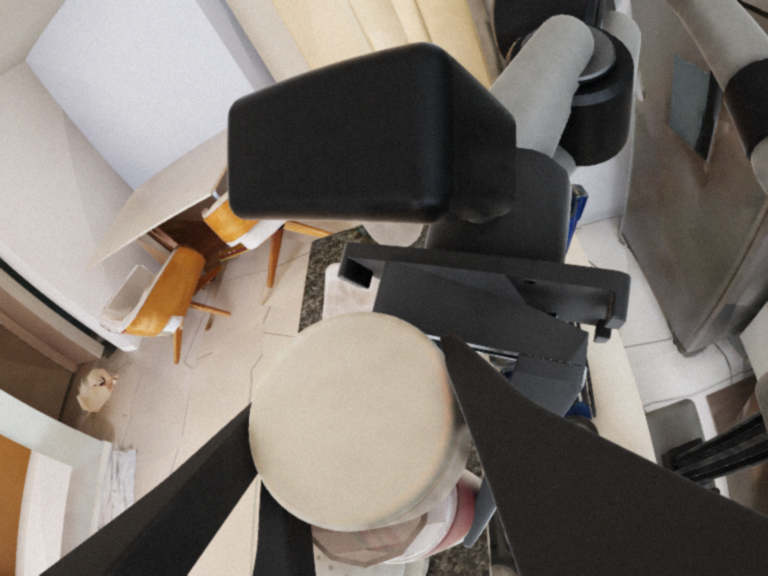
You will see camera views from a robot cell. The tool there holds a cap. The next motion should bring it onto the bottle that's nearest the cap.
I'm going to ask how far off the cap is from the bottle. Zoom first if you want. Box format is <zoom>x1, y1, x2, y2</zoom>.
<zoom>240, 136, 680, 576</zoom>
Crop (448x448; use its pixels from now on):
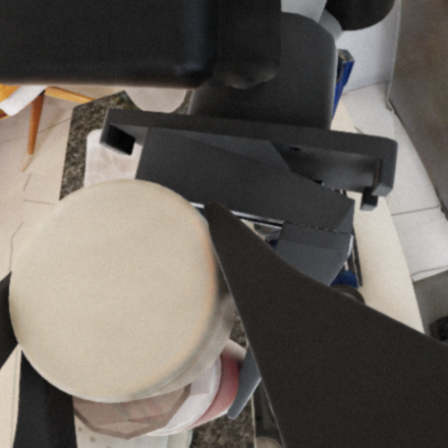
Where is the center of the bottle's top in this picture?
(119, 366)
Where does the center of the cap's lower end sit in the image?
(143, 305)
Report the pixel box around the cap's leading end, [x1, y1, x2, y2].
[64, 221, 236, 395]
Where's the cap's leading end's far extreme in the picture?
(69, 281)
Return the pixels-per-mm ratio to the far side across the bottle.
4.1
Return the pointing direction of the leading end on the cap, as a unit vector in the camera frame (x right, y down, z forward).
[0.31, 0.53, 0.79]
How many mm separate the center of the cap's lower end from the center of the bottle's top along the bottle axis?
4 mm
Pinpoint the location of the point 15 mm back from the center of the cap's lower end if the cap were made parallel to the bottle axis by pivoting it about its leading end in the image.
(112, 287)
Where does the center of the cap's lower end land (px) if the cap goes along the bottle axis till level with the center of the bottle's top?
(150, 309)
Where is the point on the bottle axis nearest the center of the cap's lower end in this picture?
(110, 365)
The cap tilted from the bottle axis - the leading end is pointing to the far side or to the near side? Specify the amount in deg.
5° to the far side
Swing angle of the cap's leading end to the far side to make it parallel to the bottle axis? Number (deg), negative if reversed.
-5
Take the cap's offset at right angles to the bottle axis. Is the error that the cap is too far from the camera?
No
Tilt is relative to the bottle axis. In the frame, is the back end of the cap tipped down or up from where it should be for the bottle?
down
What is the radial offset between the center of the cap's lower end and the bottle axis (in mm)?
15
